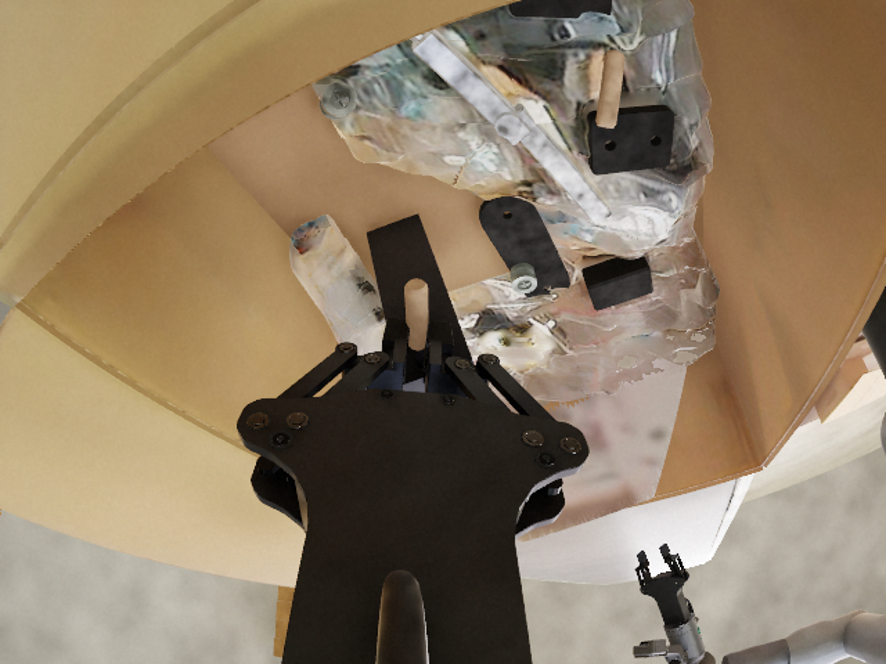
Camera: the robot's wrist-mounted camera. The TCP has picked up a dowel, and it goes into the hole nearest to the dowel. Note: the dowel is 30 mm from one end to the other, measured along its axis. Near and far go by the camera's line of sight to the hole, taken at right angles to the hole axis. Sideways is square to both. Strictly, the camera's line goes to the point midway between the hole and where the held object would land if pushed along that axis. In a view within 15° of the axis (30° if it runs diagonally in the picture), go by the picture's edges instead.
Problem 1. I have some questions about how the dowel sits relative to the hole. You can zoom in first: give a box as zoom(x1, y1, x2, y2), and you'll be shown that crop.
zoom(350, 260, 490, 400)
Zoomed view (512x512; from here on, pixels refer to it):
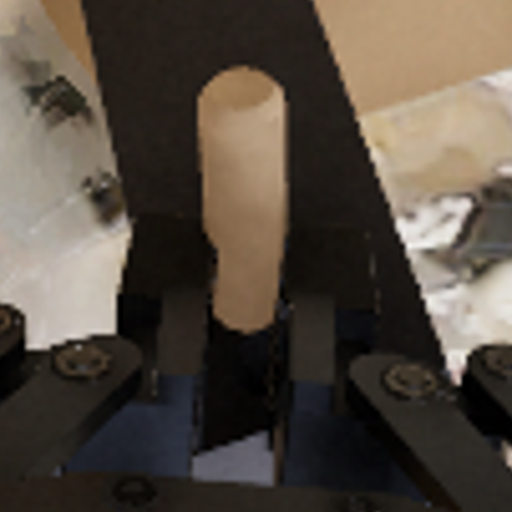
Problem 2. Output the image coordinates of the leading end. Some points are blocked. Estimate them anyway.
[247, 310]
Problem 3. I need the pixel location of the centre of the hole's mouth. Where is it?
[270, 360]
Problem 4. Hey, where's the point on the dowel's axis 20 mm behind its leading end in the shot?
[243, 169]
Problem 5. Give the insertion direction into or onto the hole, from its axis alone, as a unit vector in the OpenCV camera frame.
[0.23, 0.58, 0.78]
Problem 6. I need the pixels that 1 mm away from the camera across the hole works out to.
7.5
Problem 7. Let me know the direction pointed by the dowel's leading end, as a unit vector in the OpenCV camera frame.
[-0.02, 0.69, 0.72]
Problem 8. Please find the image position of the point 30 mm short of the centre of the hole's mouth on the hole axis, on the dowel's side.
[187, 189]
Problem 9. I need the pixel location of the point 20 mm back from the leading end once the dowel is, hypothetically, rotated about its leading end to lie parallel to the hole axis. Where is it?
[190, 191]
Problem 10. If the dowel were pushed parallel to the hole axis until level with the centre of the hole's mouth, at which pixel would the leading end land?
[270, 357]
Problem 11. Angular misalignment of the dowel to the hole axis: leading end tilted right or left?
left
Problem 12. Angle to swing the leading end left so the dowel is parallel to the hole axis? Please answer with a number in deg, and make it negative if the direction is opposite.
-15.9
